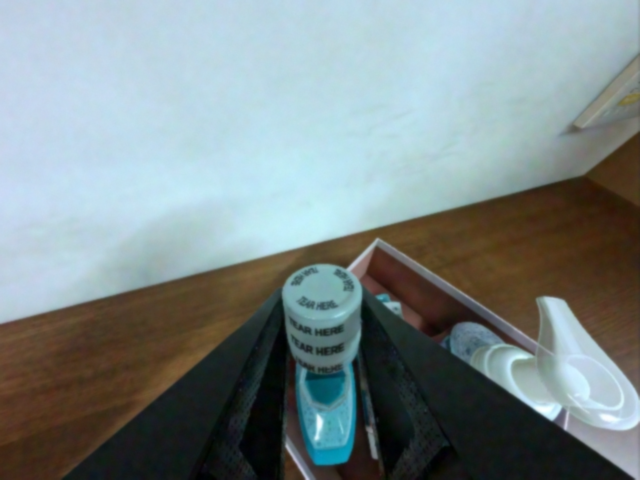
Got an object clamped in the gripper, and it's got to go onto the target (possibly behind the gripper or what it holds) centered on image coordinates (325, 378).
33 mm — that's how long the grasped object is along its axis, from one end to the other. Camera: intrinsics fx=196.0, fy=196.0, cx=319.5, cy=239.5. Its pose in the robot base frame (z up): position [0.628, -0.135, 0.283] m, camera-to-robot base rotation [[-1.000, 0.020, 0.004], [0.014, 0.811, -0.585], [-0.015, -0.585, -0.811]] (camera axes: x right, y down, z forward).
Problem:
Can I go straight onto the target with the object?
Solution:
No. Swing the object's rear end 26.4 deg down in the image, pivoting on its leading end. Shift the object 14.7 mm down in the image. Then slide it straight on.
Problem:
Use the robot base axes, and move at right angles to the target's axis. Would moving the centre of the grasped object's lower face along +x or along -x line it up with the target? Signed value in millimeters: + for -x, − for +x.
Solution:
0.2
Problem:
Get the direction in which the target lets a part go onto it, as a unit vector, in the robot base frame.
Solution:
[0.00, 0.00, -1.00]
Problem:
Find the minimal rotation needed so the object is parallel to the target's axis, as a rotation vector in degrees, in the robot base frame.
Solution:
[-26, -1, 0]
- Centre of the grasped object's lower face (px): [324, 339]
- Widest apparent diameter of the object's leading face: 69 px
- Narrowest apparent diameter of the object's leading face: 63 px
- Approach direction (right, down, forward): [0.02, 0.58, 0.81]
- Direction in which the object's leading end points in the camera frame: [0.04, 0.88, 0.47]
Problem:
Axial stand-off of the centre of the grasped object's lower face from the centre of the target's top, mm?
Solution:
Can't tell exactly from nearly end-on: about 18 to 32 mm. A side view would settle it.
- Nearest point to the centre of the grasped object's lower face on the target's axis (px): [325, 377]
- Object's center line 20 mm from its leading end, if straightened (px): [324, 330]
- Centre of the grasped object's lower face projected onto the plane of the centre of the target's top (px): [324, 346]
